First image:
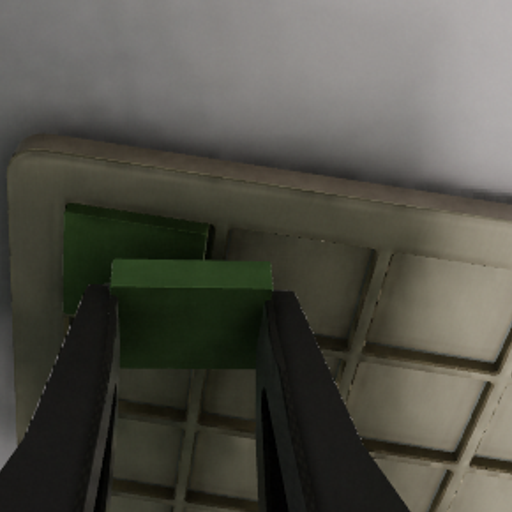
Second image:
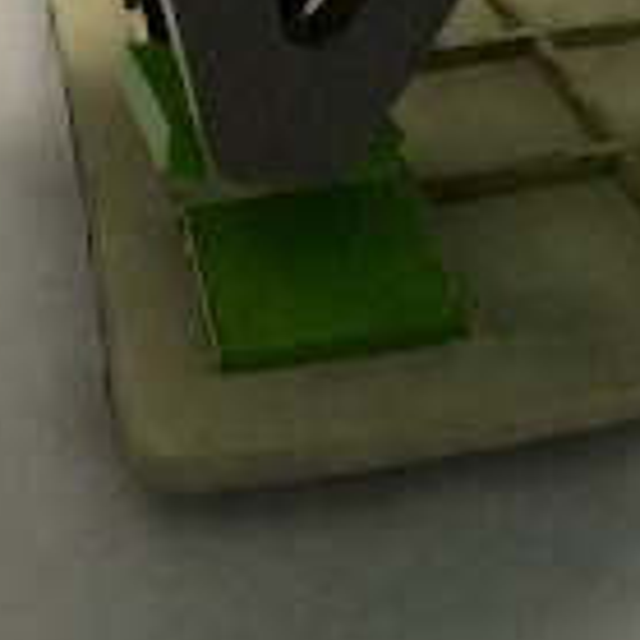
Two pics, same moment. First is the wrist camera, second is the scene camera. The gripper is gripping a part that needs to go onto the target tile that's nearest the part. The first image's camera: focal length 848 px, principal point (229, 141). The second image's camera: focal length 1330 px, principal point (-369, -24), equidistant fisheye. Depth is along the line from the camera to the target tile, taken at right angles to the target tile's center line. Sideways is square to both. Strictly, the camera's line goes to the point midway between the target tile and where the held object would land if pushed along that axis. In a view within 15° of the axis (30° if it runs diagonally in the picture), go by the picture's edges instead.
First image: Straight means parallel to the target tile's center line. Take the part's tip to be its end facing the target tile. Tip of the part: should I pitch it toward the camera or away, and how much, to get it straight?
Away, 10.3°
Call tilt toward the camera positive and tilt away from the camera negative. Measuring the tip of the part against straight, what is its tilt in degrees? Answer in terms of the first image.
+10.3°
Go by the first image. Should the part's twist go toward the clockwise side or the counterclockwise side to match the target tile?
clockwise
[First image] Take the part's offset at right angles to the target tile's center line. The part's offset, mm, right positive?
11 mm
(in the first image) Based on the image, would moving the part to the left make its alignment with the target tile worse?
No
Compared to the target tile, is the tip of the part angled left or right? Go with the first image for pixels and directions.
Left.
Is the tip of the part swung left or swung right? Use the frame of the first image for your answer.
It's swung left.
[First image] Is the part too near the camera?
Yes
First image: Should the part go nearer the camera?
No
